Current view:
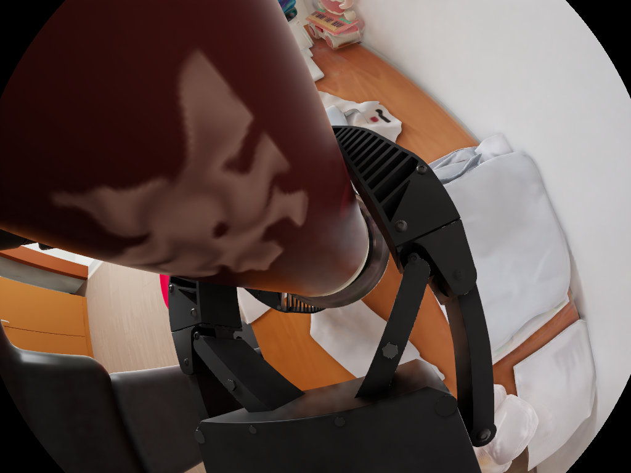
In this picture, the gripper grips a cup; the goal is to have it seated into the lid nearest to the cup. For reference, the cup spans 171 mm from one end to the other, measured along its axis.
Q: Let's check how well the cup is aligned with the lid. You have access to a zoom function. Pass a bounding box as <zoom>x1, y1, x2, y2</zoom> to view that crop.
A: <zoom>80, 0, 450, 370</zoom>
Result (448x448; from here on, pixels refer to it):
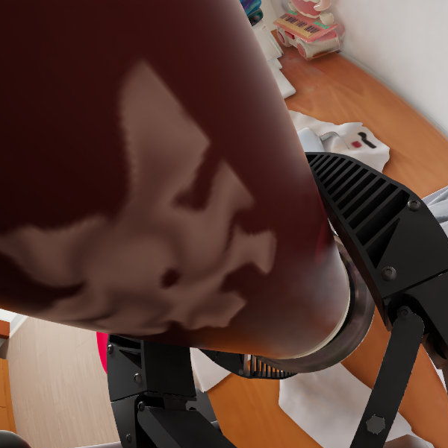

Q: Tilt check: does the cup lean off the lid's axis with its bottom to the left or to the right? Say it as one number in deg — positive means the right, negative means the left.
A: +5

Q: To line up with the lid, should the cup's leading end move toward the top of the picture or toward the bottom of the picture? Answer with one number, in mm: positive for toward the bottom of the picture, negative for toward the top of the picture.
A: -6.0

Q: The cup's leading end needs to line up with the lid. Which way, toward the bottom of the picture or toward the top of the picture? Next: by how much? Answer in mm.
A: 6.0 mm up

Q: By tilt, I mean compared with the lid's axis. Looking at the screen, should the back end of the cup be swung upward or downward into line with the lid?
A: downward

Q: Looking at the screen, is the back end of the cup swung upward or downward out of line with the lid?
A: upward
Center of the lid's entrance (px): [297, 294]
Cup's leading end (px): [290, 298]
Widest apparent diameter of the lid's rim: 119 px
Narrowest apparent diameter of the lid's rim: 111 px
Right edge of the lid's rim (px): [358, 289]
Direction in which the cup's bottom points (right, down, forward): [0.36, 0.32, 0.88]
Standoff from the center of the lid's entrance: 14.9 mm
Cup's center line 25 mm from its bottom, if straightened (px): [275, 285]
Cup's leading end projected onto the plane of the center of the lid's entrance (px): [297, 304]
